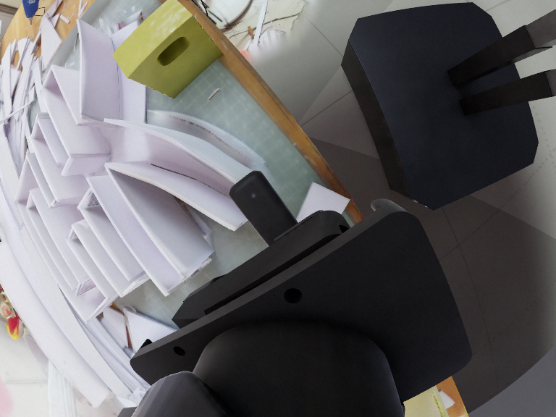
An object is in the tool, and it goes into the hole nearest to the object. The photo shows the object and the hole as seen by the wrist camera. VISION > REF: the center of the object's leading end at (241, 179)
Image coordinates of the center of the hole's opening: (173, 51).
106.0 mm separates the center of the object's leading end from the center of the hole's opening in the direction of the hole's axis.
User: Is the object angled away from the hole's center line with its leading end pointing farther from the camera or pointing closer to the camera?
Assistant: closer

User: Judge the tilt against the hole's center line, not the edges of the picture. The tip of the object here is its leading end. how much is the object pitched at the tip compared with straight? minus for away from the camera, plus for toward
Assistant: +3.1°

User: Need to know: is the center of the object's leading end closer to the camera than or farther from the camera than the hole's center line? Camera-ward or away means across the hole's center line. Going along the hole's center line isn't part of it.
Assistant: closer

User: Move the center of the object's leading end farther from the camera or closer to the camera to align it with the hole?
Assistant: farther

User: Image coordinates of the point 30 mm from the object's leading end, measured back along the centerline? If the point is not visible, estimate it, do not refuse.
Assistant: (271, 219)

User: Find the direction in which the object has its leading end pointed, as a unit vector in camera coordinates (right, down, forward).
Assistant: [-0.59, -0.79, -0.13]

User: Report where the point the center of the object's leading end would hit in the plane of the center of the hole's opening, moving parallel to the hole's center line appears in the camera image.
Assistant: (154, 64)
